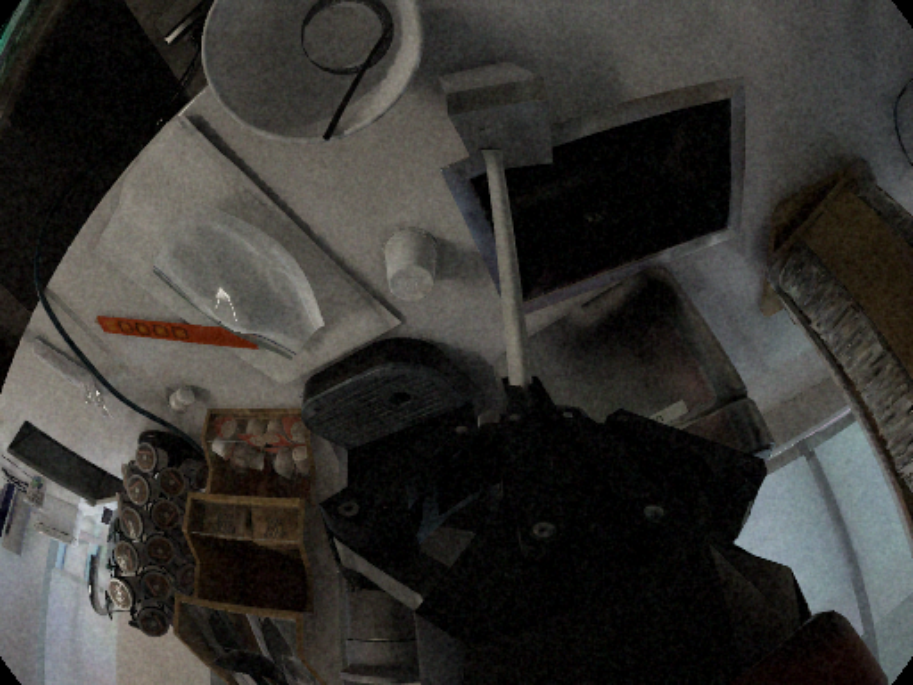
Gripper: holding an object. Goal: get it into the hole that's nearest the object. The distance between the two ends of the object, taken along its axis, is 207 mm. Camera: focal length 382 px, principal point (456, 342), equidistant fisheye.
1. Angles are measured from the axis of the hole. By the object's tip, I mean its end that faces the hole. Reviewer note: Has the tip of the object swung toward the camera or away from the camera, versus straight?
The tip has swung 20.2° away from the camera.
